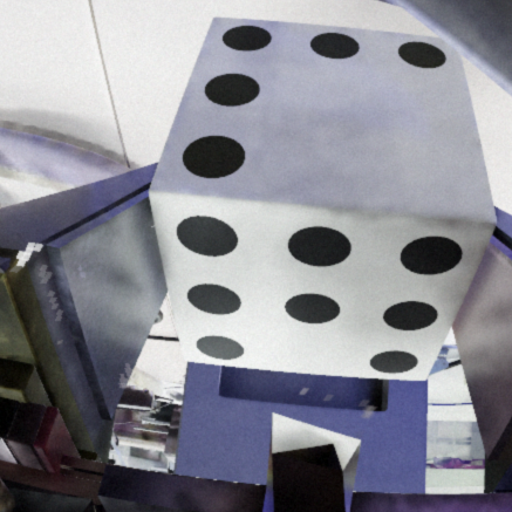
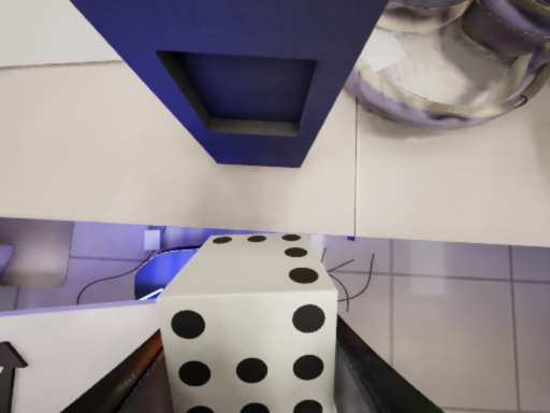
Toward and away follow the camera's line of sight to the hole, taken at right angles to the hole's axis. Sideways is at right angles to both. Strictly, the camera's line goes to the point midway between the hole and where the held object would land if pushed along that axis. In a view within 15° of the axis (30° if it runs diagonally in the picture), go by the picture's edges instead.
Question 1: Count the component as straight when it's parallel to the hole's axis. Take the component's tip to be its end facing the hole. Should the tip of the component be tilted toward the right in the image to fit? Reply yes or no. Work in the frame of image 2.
yes
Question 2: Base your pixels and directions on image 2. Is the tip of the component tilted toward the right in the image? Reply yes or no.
no
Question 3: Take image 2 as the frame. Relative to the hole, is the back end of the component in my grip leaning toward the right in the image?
Yes
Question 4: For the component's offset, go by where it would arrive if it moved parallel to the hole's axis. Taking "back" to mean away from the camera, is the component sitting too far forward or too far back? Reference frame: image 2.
too far forward
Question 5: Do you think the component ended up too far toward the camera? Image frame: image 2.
Yes
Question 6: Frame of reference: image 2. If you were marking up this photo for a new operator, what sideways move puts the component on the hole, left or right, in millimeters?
Left, 6.9 mm
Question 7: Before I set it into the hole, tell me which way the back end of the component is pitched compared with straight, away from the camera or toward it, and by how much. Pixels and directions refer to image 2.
Away from the camera by 15°
